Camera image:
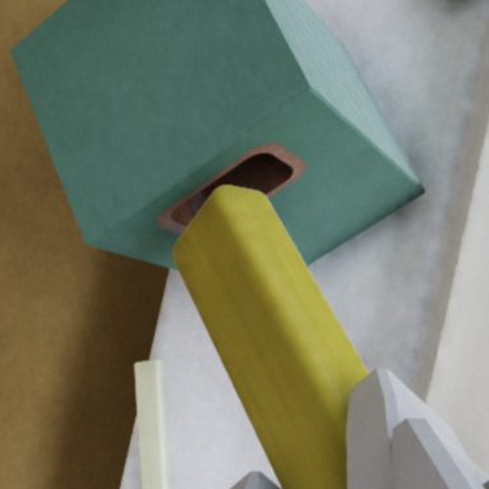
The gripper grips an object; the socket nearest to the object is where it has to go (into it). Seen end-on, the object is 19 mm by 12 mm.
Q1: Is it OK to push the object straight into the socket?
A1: Not yet. Tilt the object's tail end 3° to the left and 11° away from the viewer, pivoting on its leading end. Turn it 19° clockwise, as seen from its tail end. Shift the object 4.9 mm to the right and 6.6 mm away from the viewer. Then push it straight in.
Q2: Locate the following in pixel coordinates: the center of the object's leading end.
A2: (214, 218)
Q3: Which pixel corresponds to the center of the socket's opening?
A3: (232, 194)
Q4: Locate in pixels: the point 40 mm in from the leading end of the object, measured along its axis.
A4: (311, 404)
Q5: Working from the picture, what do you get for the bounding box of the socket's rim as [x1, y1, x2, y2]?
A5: [162, 148, 299, 234]
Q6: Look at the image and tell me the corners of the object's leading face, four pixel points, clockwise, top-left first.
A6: (216, 176), (265, 186), (212, 255), (164, 249)
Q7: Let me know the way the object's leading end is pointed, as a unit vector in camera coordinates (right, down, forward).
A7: [-0.41, -0.78, 0.48]
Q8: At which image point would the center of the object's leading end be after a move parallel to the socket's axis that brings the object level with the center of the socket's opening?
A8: (201, 190)
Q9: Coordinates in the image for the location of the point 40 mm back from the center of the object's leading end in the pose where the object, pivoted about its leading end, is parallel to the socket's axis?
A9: (306, 421)
